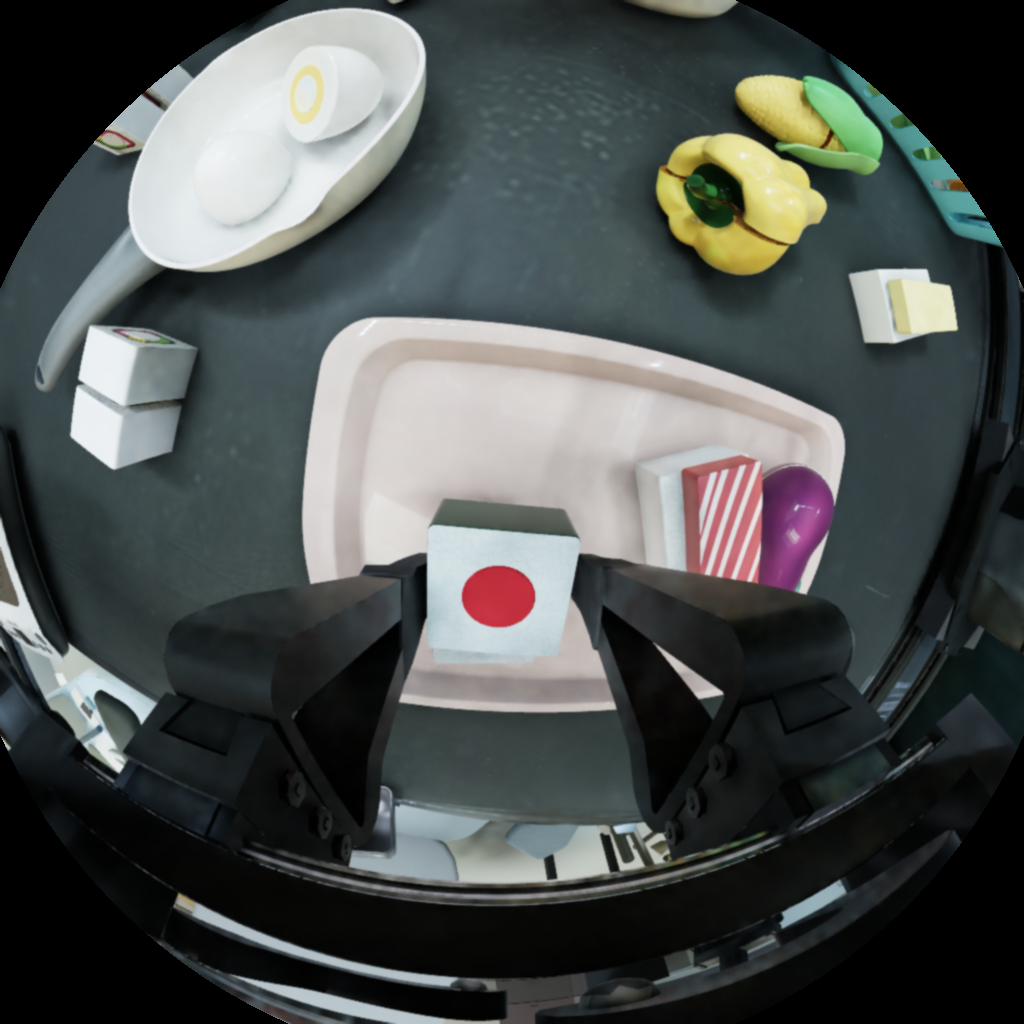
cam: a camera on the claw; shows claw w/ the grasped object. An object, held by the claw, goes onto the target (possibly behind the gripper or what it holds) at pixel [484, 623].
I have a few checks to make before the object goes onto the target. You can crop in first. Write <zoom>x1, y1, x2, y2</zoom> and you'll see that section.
<zoom>320, 400, 720, 800</zoom>
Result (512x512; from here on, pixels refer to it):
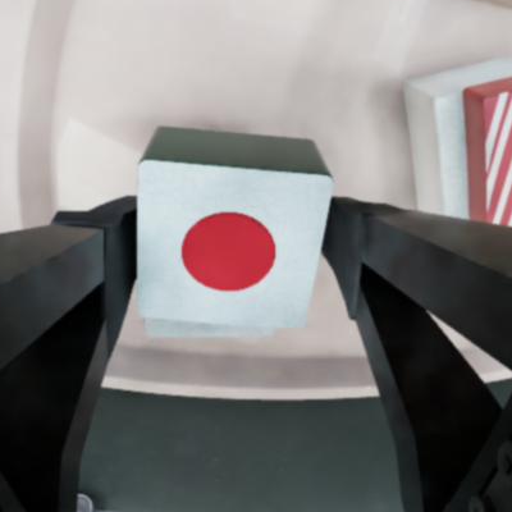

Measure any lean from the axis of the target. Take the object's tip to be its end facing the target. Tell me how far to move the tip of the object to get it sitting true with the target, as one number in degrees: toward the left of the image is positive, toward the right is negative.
3°

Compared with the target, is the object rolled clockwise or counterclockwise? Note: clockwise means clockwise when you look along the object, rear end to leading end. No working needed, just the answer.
Clockwise

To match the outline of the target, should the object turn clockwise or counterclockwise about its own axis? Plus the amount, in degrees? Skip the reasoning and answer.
4° counterclockwise

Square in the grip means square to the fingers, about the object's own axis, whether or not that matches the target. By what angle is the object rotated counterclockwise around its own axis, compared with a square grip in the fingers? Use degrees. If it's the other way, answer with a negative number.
-6

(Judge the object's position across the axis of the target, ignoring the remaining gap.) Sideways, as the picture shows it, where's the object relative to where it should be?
Too far right

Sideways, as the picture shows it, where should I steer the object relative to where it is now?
Further left

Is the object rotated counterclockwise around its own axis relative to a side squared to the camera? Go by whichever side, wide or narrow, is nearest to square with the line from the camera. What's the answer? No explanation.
No

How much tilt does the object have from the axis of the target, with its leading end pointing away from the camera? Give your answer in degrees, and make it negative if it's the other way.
-1

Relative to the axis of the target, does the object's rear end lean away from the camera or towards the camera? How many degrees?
1° away

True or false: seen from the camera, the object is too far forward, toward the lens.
True

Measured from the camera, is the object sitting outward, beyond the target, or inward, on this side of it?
Inward
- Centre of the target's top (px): (210, 285)
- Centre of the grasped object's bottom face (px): (228, 205)
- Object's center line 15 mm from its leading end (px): (228, 238)
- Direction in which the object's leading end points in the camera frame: [-0.03, -0.33, 0.94]
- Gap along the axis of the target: 2.8 mm
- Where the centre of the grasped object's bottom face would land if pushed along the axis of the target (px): (228, 200)
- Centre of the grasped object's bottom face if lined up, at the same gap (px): (210, 291)
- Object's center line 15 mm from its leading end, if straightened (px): (232, 236)
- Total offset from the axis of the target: 25.0 mm
